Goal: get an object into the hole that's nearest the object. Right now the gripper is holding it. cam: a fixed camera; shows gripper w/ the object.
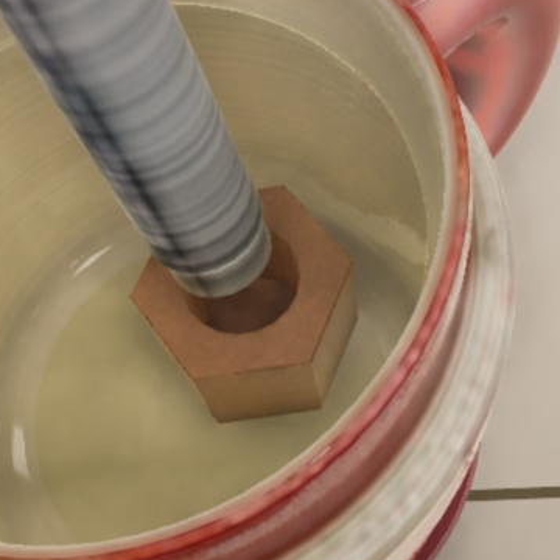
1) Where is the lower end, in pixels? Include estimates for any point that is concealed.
(224, 259)
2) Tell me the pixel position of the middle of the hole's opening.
(239, 277)
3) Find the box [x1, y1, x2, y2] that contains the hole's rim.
[180, 224, 300, 334]
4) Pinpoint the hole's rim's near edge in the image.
(258, 330)
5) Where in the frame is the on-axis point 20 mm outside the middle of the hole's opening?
(220, 222)
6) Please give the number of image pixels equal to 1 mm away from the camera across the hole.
5.5
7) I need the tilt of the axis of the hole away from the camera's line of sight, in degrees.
25.4°
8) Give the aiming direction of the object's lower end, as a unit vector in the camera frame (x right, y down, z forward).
[0.31, 0.56, 0.77]
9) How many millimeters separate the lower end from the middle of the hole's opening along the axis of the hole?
11.1 mm
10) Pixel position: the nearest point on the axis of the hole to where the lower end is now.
(229, 248)
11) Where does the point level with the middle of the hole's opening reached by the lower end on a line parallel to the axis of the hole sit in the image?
(235, 288)
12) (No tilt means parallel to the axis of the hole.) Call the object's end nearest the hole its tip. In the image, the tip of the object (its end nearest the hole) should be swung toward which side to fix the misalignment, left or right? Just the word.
left
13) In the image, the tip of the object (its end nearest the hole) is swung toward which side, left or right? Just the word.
right
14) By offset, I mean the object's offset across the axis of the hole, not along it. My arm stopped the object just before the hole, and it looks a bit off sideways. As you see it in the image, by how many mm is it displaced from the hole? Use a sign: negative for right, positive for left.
+1.3 mm
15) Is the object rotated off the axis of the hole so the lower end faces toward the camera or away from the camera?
toward
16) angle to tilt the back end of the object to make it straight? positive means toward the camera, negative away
+12.2°
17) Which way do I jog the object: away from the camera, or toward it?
away
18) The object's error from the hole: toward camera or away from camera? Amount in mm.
Toward camera, 1.6 mm.
